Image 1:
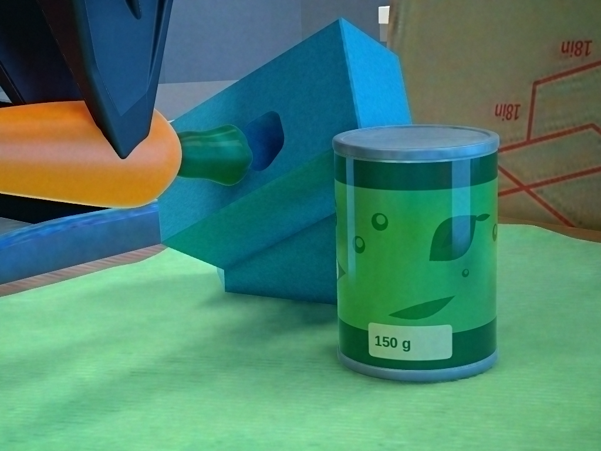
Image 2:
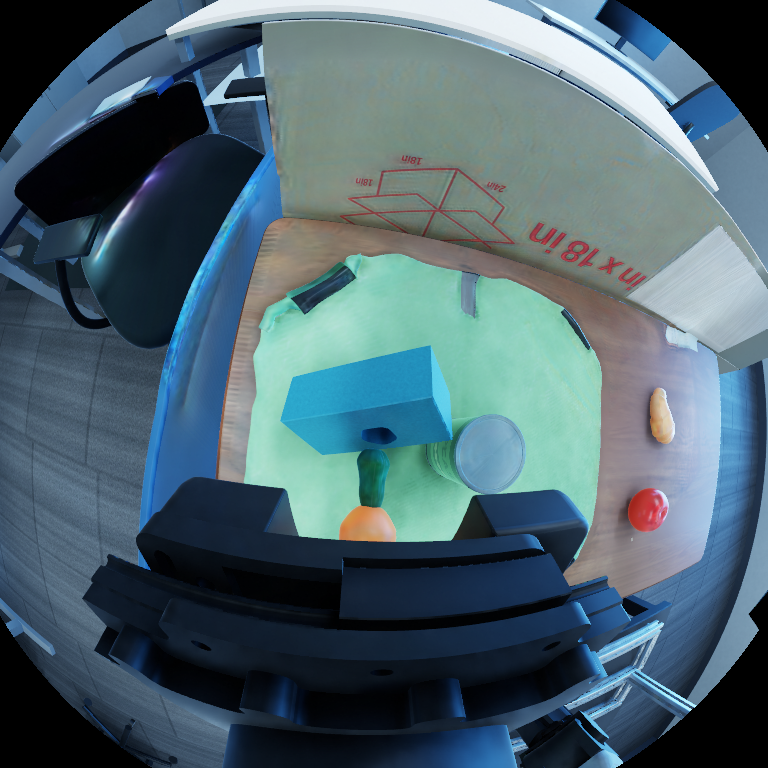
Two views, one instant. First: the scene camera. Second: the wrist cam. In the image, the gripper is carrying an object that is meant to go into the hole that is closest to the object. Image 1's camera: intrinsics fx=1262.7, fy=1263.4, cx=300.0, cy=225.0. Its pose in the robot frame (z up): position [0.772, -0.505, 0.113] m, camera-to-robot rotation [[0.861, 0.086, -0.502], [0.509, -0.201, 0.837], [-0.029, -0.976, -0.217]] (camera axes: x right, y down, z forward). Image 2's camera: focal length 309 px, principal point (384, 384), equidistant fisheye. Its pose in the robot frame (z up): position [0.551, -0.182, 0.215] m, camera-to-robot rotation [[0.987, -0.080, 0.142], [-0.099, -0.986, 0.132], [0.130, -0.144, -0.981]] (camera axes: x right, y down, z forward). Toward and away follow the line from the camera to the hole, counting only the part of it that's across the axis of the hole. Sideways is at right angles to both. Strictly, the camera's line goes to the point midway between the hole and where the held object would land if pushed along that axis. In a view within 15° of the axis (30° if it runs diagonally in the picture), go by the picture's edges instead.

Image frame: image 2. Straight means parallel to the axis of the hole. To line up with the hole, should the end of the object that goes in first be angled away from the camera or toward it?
away
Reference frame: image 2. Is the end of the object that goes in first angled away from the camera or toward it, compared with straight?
toward
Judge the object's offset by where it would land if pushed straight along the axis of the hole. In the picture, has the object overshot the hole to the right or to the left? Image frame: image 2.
It has overshot to the left.
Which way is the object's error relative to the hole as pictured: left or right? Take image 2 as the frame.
Left
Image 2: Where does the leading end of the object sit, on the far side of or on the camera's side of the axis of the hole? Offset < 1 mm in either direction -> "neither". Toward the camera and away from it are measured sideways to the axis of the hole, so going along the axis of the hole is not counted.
Far side
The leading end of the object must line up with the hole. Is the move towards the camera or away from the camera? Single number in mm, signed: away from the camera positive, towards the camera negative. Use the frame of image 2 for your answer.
-6.4
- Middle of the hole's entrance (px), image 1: (261, 141)
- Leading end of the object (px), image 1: (241, 156)
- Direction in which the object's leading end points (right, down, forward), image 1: [0.65, -0.01, 0.76]
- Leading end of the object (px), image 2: (373, 449)
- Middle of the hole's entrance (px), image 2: (378, 436)
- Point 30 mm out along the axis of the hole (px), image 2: (374, 491)
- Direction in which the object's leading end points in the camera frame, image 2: [0.06, -0.95, 0.32]
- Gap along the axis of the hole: 4.7 mm
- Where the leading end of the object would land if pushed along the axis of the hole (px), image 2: (374, 441)
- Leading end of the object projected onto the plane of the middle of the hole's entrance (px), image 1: (251, 161)
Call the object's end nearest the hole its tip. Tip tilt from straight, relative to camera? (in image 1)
8° away from the camera.
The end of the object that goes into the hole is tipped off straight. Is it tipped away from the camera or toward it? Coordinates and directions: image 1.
away
